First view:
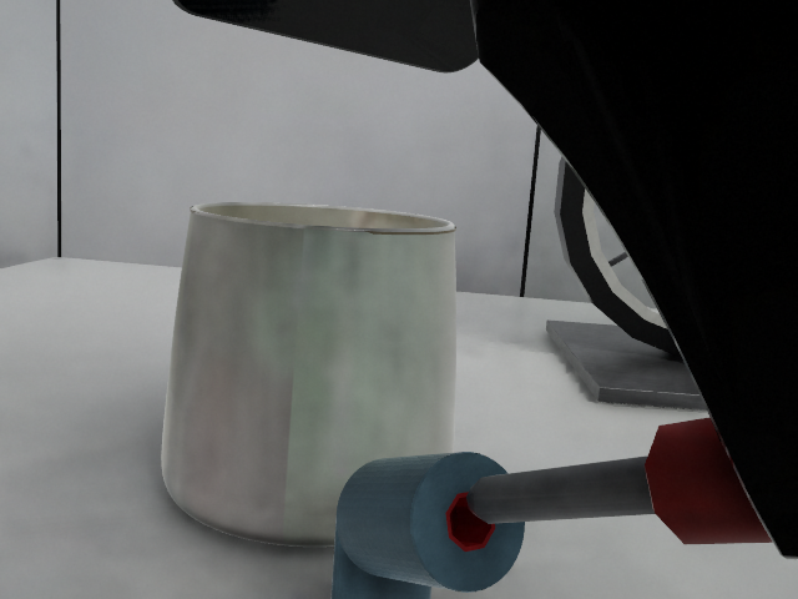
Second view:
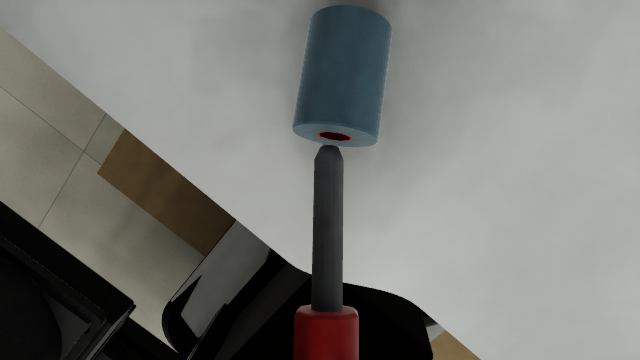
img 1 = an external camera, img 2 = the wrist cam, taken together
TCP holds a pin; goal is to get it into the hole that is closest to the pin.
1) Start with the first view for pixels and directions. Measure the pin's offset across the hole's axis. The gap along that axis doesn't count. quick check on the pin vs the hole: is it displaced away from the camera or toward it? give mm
toward the camera, 1.5 mm

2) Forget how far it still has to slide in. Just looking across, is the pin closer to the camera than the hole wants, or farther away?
closer

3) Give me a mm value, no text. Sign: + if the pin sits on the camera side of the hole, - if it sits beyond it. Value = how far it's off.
1.5

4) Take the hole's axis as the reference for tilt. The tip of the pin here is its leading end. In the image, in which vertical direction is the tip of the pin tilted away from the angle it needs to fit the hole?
Down

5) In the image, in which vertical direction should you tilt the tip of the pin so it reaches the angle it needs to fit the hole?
Up

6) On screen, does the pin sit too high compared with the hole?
Yes

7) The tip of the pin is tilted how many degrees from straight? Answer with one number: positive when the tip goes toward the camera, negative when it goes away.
+7.1°

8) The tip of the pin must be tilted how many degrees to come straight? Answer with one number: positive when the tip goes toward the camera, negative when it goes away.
-7.1°
